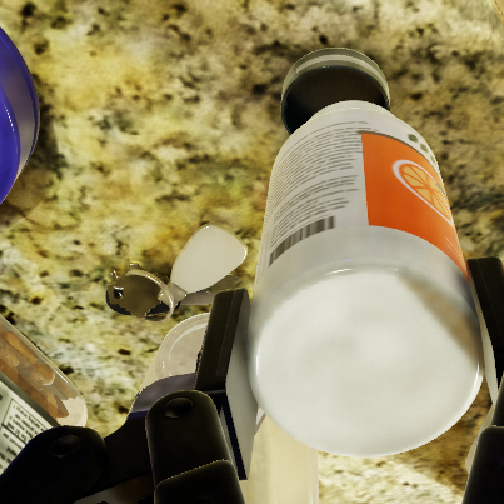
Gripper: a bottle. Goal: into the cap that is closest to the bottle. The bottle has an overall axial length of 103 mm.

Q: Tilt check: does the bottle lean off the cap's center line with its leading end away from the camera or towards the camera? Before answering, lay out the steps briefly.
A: Leading end at (353, 153)
50 mm back along its center line: (358, 234)
If it were straight, that would be at (355, 265)
The difference has a component of 28.4 px towards the camera
At about 2.76 px/mm, that's 28.4 / 2.76 = 10.3 mm
Its back end leans asin(10.3 / 50) = 12° that way, so its leading end points away from the camera
=> away

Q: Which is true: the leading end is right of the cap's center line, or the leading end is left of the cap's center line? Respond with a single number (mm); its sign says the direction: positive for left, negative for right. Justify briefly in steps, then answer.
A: Leading end at (353, 153), cap at (335, 112)
Gap along the axis ≈ 36.1 mm
Pushed straight in, it lands at (352, 92)
Its miss has a component of 16.8 px right
Scale that way ≈ 2.78 px/mm
Offset = 16.8 / 2.78 = 6.0 mm
=> -6.0

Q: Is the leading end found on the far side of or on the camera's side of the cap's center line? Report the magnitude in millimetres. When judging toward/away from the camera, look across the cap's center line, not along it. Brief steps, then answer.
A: Leading end at (353, 153), cap at (335, 112)
Gap along the axis ≈ 36.1 mm
Pushed straight in, it lands at (352, 92)
Its miss has a component of 19.6 px towards the camera
Scale that way ≈ 2.32 px/mm
Offset = 19.6 / 2.32 = 8.4 mm
=> camera's side, 8.4 mm

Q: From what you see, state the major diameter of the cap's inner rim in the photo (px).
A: 103 px

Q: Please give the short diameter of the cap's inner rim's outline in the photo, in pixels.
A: 85 px

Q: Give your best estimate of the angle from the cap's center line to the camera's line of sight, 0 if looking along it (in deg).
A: 34 degrees

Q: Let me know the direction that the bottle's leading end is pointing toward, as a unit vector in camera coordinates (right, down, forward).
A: [0.01, -0.36, 0.93]
